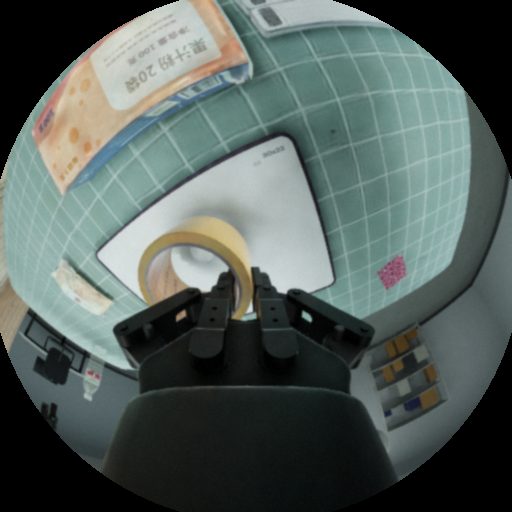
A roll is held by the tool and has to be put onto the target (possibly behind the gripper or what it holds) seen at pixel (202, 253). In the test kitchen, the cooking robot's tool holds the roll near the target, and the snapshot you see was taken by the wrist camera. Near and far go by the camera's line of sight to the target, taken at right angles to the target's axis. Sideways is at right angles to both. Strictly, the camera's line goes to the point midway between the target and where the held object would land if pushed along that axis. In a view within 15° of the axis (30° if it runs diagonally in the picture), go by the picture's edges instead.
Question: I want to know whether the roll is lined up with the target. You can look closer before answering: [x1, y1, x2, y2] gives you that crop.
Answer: [110, 160, 260, 310]
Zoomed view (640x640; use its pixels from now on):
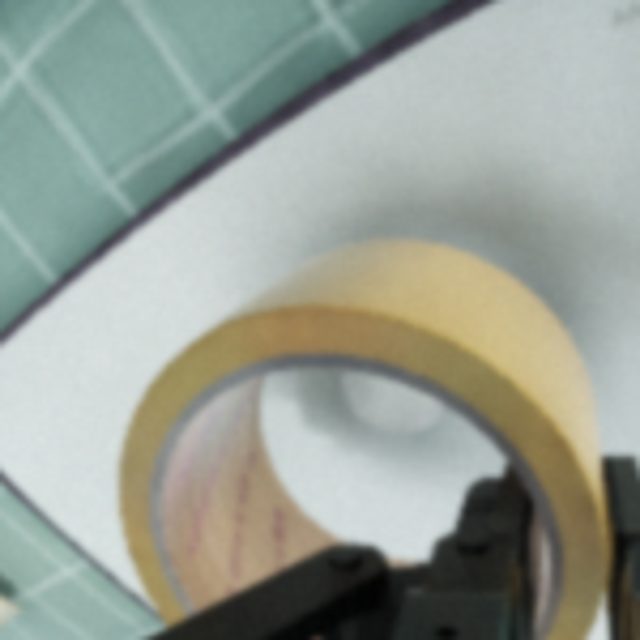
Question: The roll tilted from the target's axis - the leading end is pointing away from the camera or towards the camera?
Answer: away
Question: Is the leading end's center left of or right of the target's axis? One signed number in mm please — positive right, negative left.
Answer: 4
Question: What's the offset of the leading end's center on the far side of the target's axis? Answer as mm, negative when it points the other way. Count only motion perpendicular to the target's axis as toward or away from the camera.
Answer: -2
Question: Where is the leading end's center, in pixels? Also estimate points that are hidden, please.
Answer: (403,432)
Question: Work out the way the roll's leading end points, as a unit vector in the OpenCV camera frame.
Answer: [-0.06, -0.39, 0.92]
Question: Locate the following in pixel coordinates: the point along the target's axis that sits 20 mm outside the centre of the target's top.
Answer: (380,449)
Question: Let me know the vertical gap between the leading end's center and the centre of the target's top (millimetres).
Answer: 14 mm
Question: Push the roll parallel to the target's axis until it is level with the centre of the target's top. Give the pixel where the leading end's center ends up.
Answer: (411,395)
